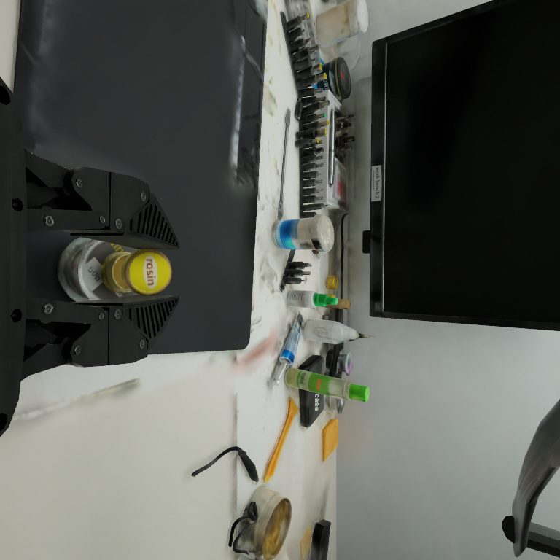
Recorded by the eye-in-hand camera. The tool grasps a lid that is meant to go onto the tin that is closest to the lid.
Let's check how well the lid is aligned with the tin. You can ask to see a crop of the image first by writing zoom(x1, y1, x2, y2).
zoom(40, 190, 180, 330)
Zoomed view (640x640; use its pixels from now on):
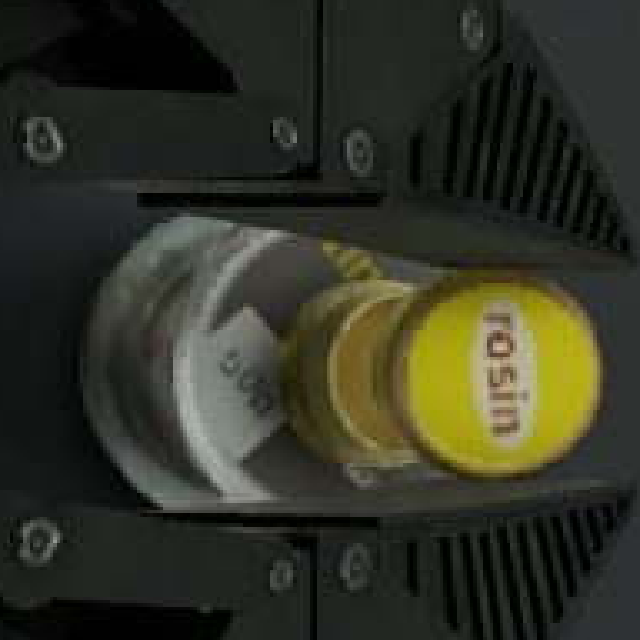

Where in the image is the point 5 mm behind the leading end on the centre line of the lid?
(496, 374)

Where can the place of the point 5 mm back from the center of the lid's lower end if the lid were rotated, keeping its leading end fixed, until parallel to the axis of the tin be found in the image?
(507, 374)

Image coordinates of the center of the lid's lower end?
(485, 374)

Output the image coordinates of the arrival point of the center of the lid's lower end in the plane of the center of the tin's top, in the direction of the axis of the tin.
(373, 373)

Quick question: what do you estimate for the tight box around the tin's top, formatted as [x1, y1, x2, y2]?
[326, 289, 486, 460]

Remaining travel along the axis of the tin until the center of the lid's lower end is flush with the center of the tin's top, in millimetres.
27.4 mm

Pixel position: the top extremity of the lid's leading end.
(485, 269)

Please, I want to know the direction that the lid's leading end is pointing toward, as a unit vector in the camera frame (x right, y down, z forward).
[-0.64, -0.01, 0.77]

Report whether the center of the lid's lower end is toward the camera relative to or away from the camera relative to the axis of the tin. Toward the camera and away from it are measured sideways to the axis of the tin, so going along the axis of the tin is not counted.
toward

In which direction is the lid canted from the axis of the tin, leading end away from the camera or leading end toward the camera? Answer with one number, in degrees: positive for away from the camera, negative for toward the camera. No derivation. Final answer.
18

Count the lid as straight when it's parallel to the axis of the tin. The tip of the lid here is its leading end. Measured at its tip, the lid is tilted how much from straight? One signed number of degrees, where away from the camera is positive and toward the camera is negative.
+18°

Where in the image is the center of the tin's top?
(410, 374)
